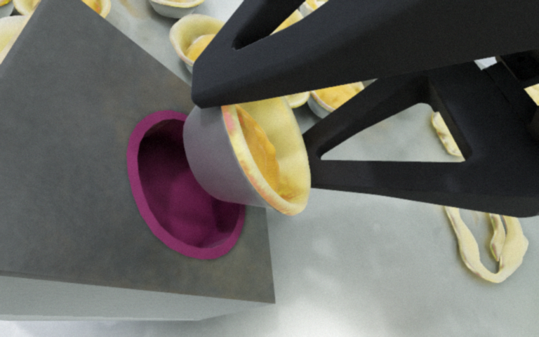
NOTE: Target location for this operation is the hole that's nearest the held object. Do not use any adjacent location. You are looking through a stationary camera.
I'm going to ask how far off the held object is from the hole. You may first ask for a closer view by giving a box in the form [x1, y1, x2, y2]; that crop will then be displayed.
[70, 50, 310, 290]
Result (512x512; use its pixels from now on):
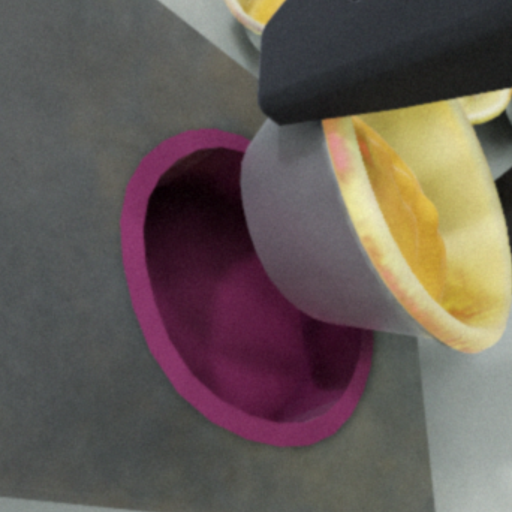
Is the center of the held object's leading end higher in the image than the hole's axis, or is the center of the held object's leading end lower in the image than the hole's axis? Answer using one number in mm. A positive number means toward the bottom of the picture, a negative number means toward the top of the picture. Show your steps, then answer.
Leading end at x=303, y=227, hole at x=270, y=278
Gap along the axis ≈ 6.8 mm
Pushed straight in, it lands at x=272, y=244
Its miss has a component of 28.8 px toward the top of the picture
Scale that way ≈ 6.3 px/mm
Offset = 28.8 / 6.3 = 4.6 mm
Final answer: -4.6
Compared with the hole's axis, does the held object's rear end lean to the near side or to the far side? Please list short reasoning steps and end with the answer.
If it were straight, the held object would be seen about 55° from end-on
It's seen about 60° from end-on
Its rear end leans 60 - 55 = 5° to the far side, so its leading end points to the near side
Final answer: far side
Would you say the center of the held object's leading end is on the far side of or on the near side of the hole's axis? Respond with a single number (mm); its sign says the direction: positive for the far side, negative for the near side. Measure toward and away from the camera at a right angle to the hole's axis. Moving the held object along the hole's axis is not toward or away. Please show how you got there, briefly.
Leading end at x=303, y=227, hole at x=270, y=278
Gap along the axis ≈ 6.8 mm
Pushed straight in, it lands at x=272, y=244
Its miss has a component of 18.9 px to the far side
Scale that way ≈ 4.02 px/mm
Offset = 18.9 / 4.02 = 4.7 mm
Final answer: 4.7
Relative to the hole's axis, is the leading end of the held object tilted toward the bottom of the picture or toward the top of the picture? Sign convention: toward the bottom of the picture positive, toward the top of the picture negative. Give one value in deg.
-5
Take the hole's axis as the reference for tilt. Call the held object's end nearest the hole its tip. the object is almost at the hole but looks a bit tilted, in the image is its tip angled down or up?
its tip is angled up.
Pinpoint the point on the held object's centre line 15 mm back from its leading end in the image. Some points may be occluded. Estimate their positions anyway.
x=384, y=193
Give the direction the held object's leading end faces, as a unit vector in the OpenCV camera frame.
[-0.88, 0.32, 0.35]
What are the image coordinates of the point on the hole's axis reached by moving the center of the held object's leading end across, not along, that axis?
x=301, y=261
